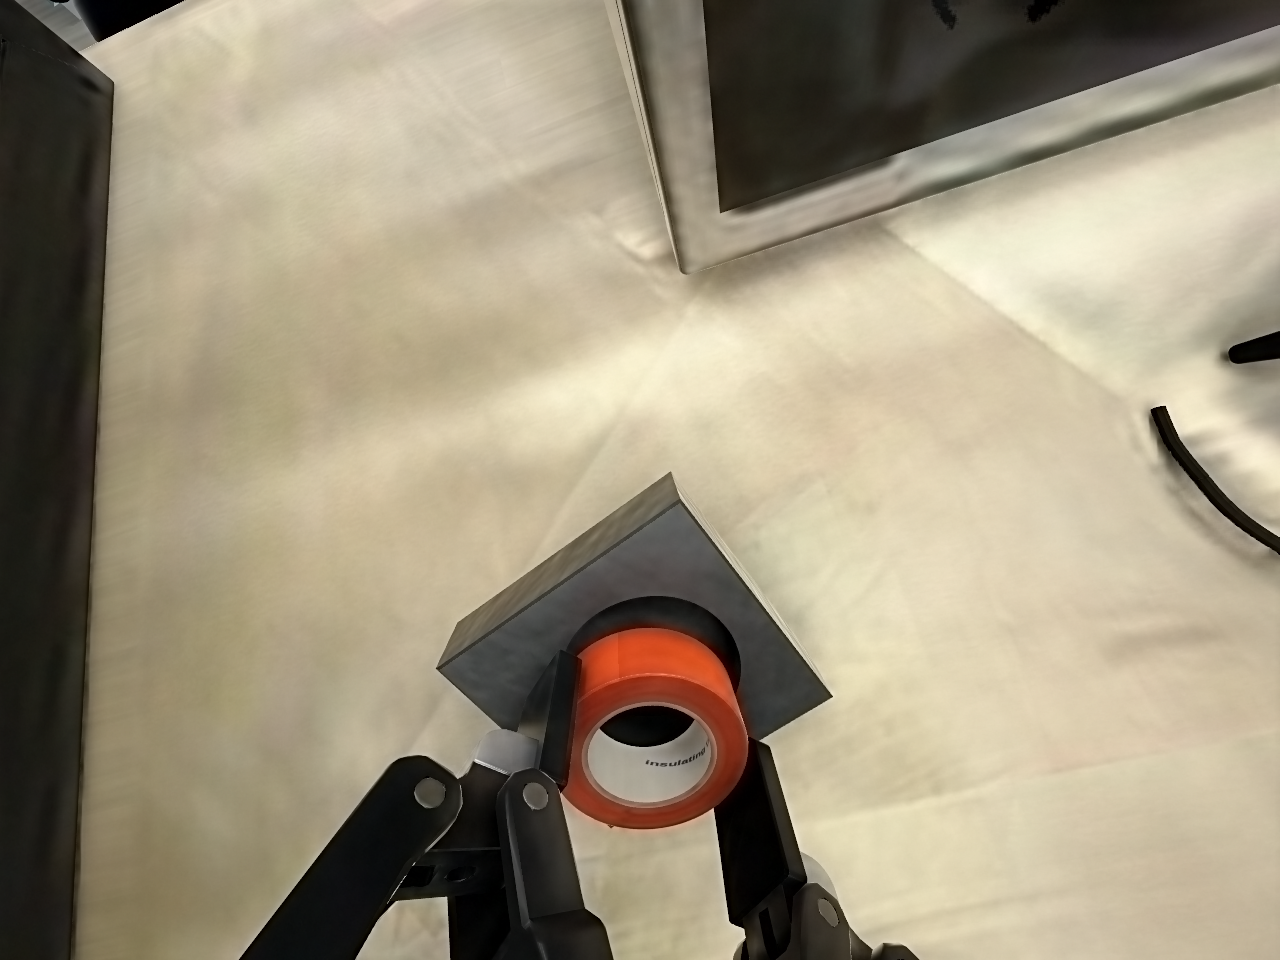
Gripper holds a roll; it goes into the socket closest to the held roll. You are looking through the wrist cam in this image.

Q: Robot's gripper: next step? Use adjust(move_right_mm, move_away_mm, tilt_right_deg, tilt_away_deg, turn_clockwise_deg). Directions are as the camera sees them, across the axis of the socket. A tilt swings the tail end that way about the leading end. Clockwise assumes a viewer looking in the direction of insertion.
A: adjust(3.0, -6.6, -1, 0, 0)
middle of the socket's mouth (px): [652, 675]
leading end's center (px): [644, 703]
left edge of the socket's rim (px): [561, 684]
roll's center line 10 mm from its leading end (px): [647, 729]
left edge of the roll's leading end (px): [555, 713]
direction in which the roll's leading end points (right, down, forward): [-0.06, -0.32, 0.94]
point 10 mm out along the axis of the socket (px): [655, 699]
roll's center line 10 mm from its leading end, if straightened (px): [647, 729]
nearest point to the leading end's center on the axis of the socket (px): [653, 684]
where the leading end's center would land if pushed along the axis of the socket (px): [644, 693]
